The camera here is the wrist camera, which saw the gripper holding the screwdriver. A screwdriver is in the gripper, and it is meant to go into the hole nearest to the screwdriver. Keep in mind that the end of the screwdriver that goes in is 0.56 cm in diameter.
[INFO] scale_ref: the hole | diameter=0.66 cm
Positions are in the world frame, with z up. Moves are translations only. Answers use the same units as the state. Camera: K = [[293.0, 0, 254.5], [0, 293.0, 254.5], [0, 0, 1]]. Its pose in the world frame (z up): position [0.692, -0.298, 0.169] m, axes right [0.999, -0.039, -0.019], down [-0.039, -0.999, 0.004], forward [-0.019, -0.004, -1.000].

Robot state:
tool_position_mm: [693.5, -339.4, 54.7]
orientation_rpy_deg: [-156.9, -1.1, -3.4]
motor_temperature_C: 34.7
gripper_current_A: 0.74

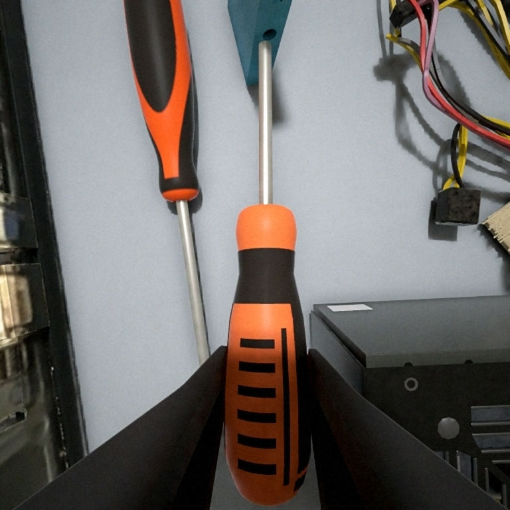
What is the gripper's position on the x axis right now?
693.5
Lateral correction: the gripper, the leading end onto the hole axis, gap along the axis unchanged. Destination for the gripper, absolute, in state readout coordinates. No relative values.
[696.9, -338.7, 53.1]
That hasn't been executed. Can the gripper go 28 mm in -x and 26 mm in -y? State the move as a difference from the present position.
[-28.0, -26.0, 0.0]
